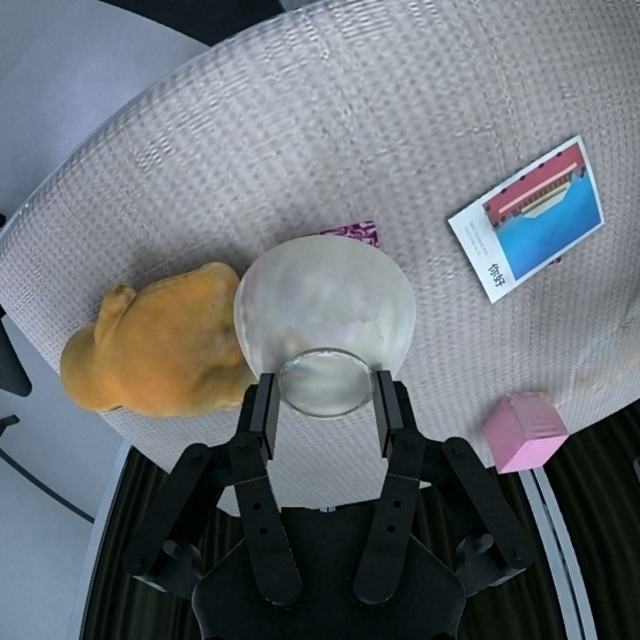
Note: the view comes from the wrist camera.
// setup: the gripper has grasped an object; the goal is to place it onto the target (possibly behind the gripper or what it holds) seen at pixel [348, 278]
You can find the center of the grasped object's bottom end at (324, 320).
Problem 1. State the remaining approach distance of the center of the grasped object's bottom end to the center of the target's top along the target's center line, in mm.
62.6 mm

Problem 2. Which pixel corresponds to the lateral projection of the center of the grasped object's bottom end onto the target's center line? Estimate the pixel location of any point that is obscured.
(354, 325)

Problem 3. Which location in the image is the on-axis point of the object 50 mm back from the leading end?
(325, 375)

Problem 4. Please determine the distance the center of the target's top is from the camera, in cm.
26.6 cm

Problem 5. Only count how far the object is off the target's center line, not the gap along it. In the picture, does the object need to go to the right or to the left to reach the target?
It needs to go to the right.

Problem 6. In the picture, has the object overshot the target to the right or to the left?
It has overshot to the left.

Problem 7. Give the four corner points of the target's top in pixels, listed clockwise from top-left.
(297, 237), (374, 219), (391, 315), (325, 328)

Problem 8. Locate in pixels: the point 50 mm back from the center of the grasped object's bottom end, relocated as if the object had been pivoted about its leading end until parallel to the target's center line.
(325, 377)

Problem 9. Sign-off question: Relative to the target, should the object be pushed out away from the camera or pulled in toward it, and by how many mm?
Out away from the camera, 5.2 mm

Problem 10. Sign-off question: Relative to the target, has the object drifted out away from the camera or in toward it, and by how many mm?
In toward the camera, 5.2 mm

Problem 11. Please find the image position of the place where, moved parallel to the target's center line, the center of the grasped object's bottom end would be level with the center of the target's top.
(324, 274)
